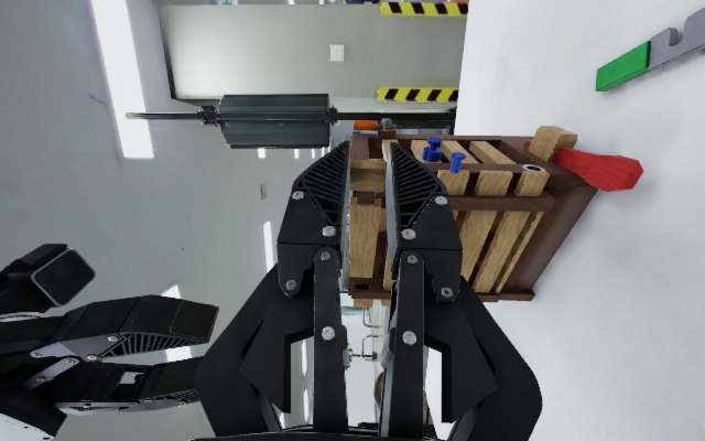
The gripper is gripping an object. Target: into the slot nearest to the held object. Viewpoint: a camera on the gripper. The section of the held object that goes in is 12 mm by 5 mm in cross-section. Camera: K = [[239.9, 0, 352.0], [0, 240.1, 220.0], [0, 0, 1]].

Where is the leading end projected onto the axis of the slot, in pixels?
(363, 276)
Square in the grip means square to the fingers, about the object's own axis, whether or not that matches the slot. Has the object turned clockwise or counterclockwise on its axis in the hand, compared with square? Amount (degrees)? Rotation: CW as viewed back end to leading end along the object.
Hard to tell from this view: somewhere between 22.0° clockwise and 8.0° counterclockwise. I'd look again from closer, or from another side.
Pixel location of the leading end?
(360, 278)
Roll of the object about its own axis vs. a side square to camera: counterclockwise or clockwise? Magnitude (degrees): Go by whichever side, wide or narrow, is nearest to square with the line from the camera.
Hard to tell from this view: probably between 8.0° clockwise and 21.0° counterclockwise. A closer look or another angle would help.
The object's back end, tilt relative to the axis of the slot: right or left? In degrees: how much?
Right, 0.6°
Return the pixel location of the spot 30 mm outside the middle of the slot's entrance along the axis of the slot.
(363, 267)
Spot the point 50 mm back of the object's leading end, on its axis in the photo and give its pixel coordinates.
(362, 251)
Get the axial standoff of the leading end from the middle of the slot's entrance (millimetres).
16 mm
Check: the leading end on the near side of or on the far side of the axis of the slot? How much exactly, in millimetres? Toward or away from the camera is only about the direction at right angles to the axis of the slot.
Near side, 3 mm
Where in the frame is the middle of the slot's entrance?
(362, 286)
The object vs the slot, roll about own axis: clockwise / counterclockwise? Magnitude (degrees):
Can't tell exactly from this view: probably between 24.0° clockwise and 6.0° counterclockwise. A closer look or another angle would help.
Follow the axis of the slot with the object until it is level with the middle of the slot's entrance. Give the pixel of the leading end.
(360, 288)
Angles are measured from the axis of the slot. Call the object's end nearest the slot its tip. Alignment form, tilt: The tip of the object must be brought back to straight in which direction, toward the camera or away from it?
The tip must be brought back 13.9° toward the camera.
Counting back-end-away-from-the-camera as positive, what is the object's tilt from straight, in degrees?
-13.9 degrees
